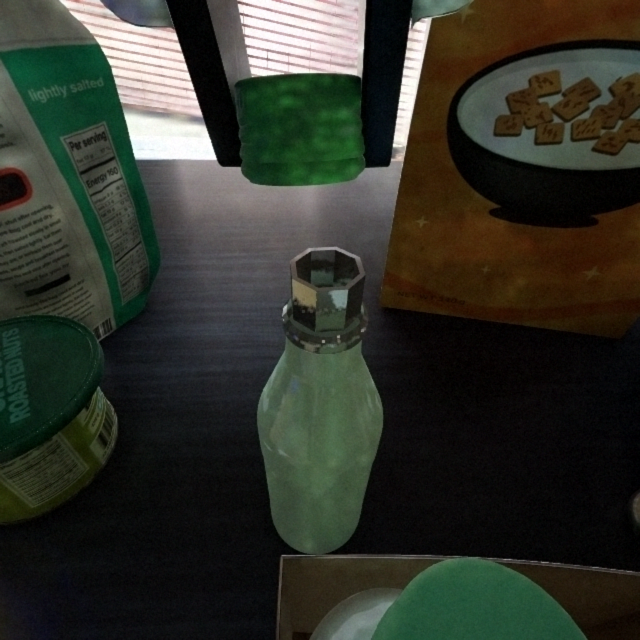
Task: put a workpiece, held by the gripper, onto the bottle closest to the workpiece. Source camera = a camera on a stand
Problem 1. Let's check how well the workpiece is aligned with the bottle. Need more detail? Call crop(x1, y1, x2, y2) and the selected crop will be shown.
crop(170, 40, 500, 370)
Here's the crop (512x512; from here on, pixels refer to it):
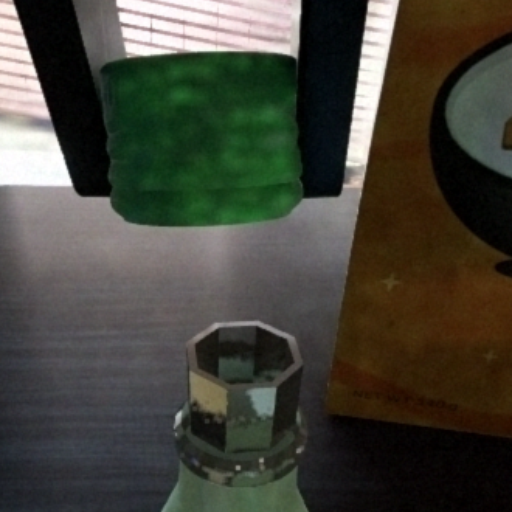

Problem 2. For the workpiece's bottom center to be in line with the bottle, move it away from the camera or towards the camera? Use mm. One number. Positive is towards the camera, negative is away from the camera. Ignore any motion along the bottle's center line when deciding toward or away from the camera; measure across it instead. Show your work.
Bottom at (208, 214), bottle at (244, 353)
Gap along the axis ≈ 25.9 mm
Pushed straight on, it lands at (208, 365)
Its miss has a component of 12.9 px towards the camera
Scale that way ≈ 3.57 px/mm
Offset = 12.9 / 3.57 = 3.6 mm
So: -3.6

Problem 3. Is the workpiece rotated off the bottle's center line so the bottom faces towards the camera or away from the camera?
towards

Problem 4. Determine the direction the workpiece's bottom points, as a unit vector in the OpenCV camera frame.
[0.04, 0.89, 0.45]

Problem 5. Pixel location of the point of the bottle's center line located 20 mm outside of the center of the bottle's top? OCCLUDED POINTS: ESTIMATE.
(249, 243)
